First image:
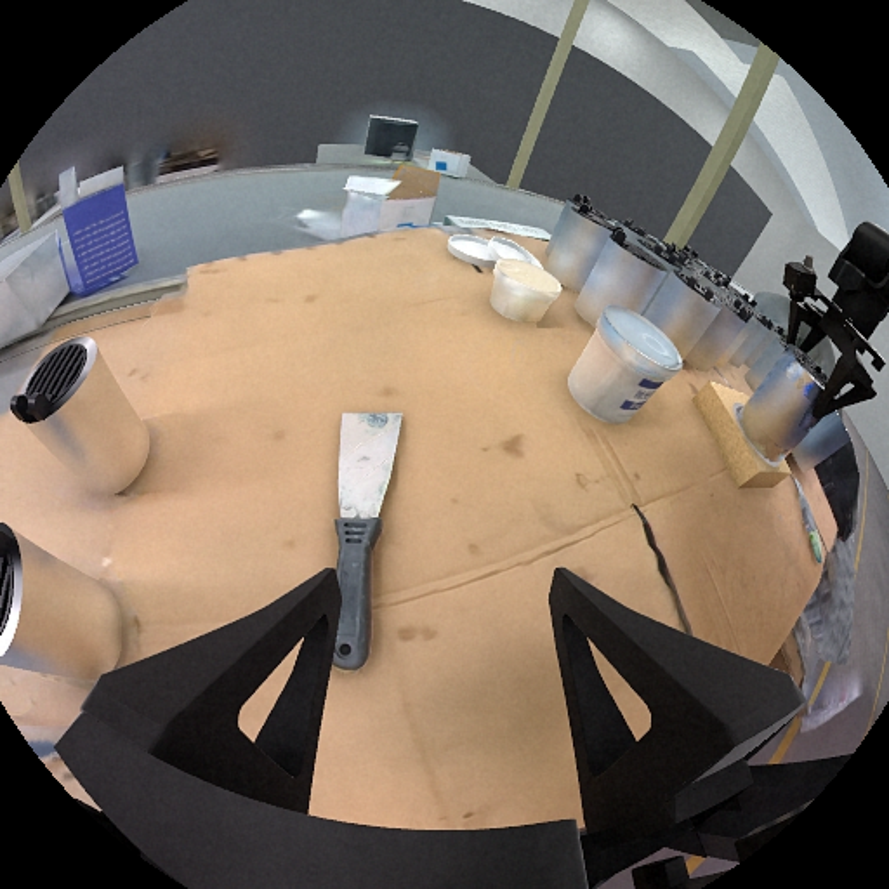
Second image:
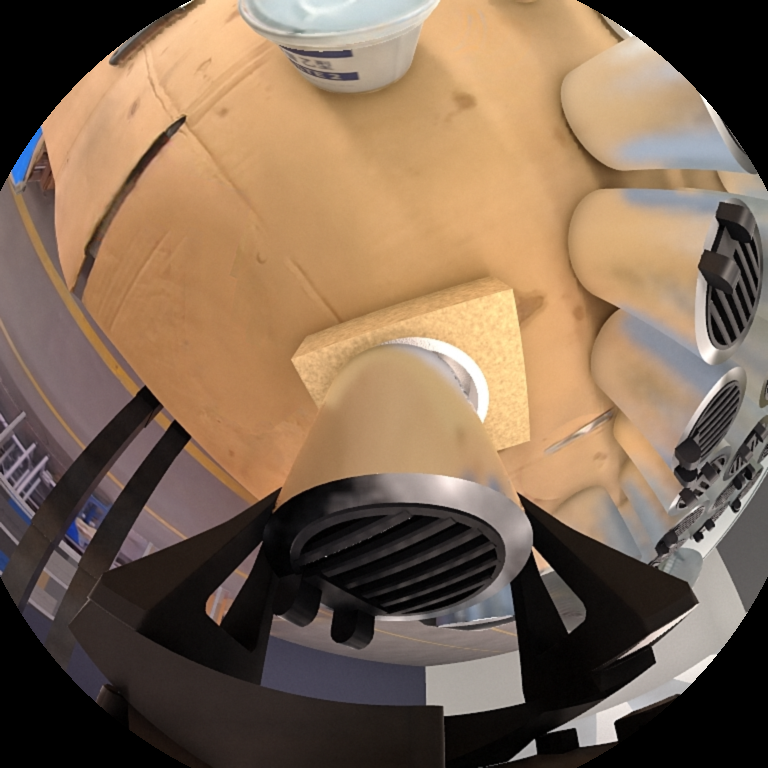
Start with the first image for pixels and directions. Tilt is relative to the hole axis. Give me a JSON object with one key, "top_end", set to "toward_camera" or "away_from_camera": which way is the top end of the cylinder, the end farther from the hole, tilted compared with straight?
{"top_end": "toward_camera"}
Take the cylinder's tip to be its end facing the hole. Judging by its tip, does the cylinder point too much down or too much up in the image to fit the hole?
down
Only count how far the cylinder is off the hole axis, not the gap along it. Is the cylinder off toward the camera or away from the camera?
toward the camera
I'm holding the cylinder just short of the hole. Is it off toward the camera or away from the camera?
It's off toward the camera.
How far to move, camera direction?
10.2 mm away from the camera.
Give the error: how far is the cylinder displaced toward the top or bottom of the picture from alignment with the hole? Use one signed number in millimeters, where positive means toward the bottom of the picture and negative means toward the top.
+4.9 mm
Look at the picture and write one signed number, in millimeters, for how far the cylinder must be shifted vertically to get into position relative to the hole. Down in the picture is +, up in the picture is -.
-4.9 mm
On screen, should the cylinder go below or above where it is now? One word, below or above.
above
